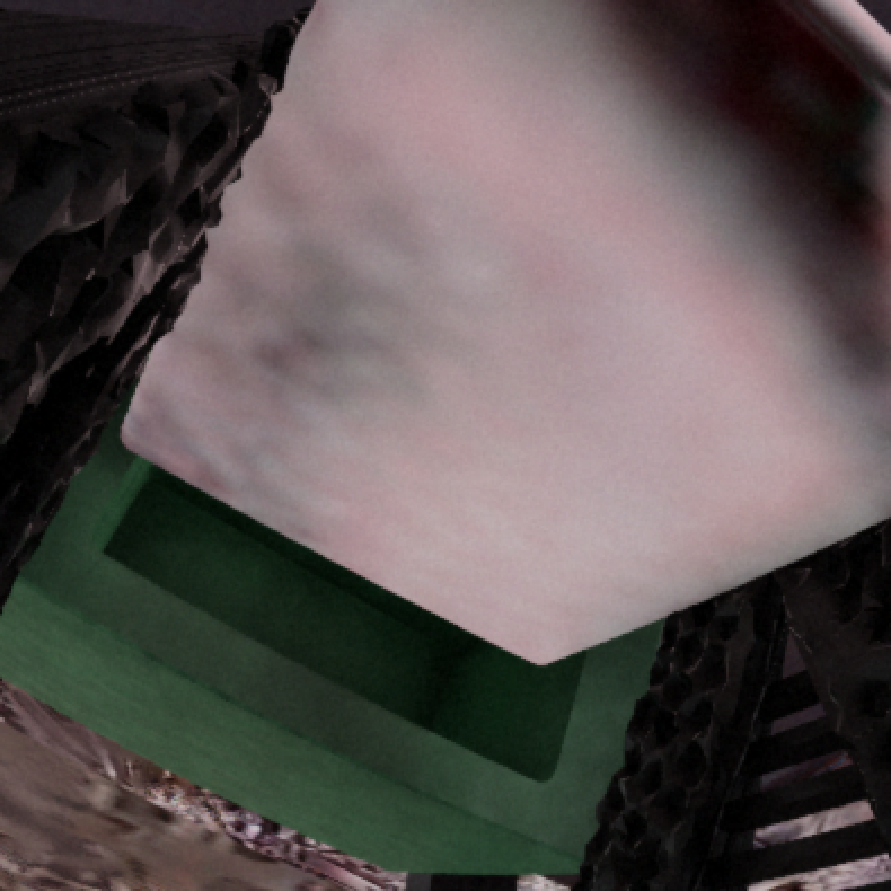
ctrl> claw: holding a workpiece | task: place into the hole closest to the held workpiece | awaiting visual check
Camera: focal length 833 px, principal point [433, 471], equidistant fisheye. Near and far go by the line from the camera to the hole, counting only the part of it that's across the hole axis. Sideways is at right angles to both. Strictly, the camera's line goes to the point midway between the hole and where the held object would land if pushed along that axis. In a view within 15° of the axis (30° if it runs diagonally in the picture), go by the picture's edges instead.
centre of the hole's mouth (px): [377, 571]
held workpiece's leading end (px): [372, 482]
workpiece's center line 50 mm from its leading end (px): [679, 202]
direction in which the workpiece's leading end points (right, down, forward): [-0.48, 0.40, 0.78]
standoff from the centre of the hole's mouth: 1.6 mm
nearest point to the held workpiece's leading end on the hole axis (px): [383, 566]
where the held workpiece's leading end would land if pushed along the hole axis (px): [366, 487]
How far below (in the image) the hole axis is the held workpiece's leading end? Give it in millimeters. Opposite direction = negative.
-8.0
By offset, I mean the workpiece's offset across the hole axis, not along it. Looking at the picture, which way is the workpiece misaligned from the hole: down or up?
Up
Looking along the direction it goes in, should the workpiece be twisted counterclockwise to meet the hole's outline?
No.
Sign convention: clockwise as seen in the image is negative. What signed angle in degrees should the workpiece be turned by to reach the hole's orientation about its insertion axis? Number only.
-3
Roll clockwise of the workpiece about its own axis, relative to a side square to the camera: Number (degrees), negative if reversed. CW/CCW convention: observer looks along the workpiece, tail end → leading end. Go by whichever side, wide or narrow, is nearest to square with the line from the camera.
-22
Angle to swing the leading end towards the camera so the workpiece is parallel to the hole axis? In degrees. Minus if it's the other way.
-1
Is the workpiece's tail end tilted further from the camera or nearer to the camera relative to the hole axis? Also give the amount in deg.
further, 1°
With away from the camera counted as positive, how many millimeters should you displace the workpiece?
-6.0 mm
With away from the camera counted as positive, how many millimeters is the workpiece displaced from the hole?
6.0 mm
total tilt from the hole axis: 1°
